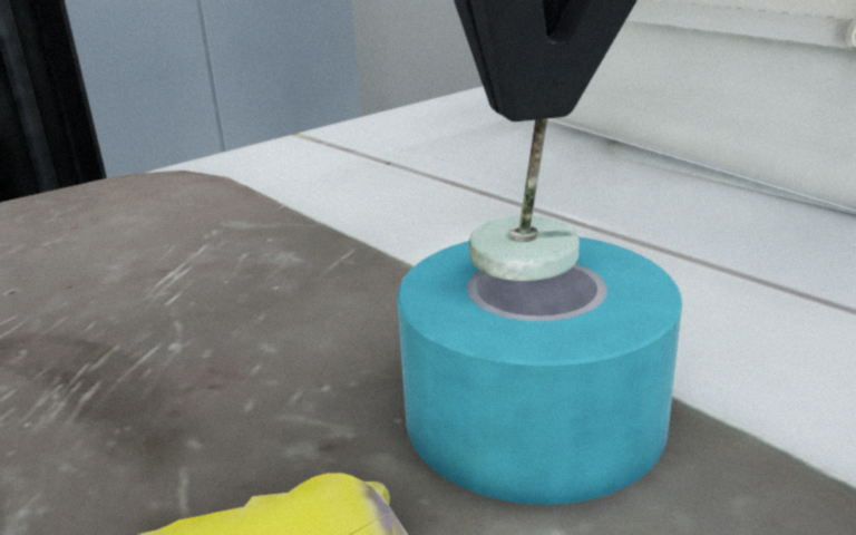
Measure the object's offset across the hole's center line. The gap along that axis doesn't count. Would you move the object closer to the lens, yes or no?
Yes

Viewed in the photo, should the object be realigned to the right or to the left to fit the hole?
Right

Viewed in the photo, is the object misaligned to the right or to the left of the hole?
Left

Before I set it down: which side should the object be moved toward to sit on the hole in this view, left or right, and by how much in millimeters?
Right, 3 millimeters

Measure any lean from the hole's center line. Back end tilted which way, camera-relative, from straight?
Toward the camera.

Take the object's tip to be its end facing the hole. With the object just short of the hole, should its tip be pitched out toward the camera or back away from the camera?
Out toward the camera
